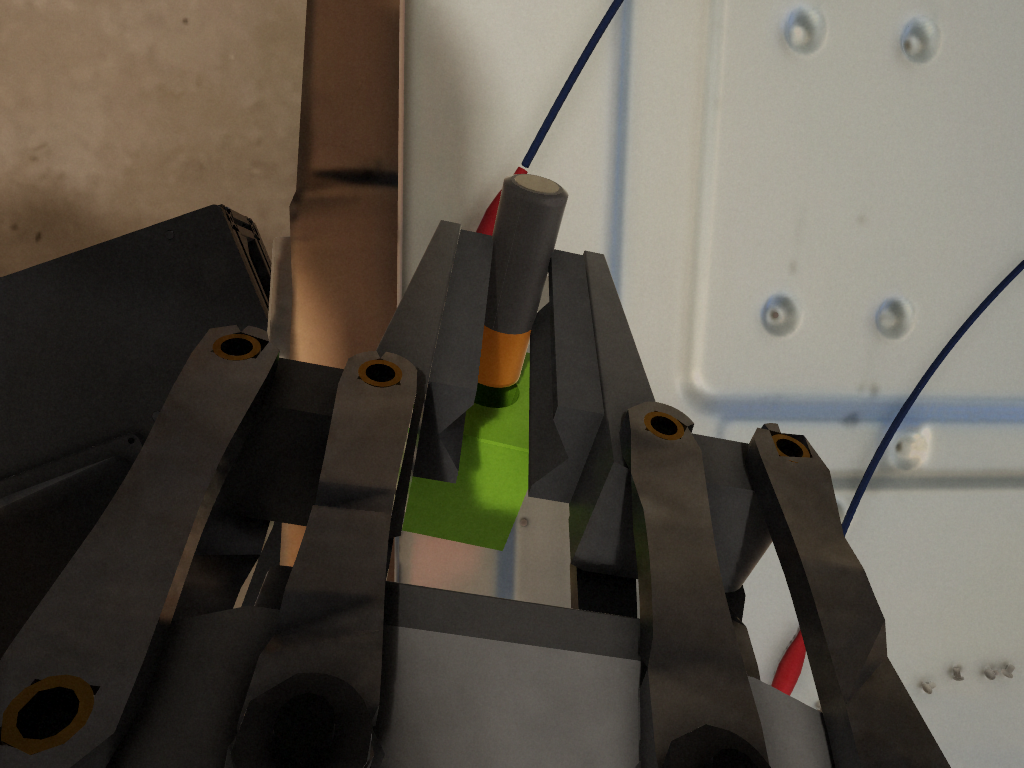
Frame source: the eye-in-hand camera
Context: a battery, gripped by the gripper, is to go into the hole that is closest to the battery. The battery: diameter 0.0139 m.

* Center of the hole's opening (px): [487, 386]
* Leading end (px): [491, 376]
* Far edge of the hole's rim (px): [493, 368]
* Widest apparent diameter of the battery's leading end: 49 px
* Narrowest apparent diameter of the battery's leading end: 28 px
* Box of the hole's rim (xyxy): [454, 365, 519, 408]
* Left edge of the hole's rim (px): [455, 375]
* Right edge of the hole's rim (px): [519, 396]
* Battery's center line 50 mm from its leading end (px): [536, 185]
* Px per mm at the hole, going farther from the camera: 2.3
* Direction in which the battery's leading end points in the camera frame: [-0.21, 0.79, 0.57]
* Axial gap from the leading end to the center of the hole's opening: 1.7 mm
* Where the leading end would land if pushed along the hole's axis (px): [489, 381]
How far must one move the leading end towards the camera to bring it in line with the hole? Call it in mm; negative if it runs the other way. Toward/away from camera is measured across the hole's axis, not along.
+2.2
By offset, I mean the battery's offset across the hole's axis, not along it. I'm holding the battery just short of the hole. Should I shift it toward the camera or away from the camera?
I should shift it toward the camera.
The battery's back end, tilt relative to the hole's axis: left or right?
Left
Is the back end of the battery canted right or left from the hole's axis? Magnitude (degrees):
Left, 3°
